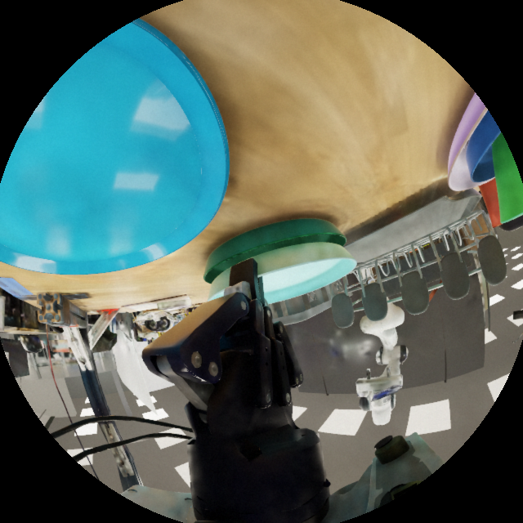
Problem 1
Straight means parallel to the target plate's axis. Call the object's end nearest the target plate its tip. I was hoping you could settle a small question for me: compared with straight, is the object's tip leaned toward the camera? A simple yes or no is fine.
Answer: No

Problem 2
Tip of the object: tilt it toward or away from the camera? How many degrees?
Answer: Toward, 7°

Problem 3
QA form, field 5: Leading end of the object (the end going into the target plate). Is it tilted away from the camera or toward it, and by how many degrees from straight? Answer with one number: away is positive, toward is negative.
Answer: 7°
